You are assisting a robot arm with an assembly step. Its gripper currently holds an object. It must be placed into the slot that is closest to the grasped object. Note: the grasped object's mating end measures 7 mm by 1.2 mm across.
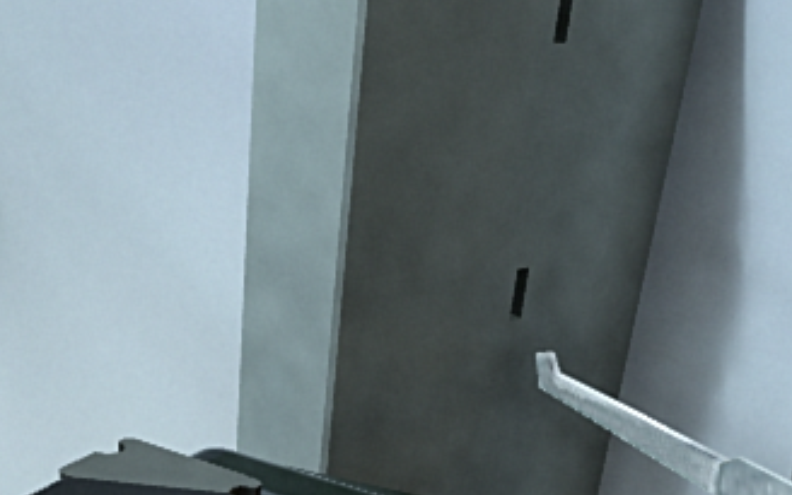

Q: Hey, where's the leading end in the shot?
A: (536, 365)
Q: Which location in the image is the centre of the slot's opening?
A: (519, 294)
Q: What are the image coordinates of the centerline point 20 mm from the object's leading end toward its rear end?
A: (640, 420)
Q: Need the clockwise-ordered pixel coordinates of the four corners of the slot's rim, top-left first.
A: (517, 268), (529, 267), (520, 318), (509, 321)
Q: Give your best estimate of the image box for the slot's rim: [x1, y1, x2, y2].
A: [509, 267, 529, 321]
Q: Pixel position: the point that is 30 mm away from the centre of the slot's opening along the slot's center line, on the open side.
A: (680, 383)
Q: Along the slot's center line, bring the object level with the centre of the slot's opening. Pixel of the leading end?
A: (524, 359)
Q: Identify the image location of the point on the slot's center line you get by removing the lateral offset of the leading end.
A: (531, 300)
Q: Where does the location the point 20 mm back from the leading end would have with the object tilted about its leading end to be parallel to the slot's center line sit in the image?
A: (638, 423)
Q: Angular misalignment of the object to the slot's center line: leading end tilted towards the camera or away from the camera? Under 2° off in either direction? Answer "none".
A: none
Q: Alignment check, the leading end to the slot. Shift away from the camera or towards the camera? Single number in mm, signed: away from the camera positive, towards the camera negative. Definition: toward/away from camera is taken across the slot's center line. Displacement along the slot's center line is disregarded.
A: -8.6
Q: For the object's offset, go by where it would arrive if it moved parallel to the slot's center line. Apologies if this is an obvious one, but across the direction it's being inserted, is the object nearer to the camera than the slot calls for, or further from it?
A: further
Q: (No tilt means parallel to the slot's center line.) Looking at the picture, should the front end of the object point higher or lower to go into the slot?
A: higher
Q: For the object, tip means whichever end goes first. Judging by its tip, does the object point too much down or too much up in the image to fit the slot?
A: down
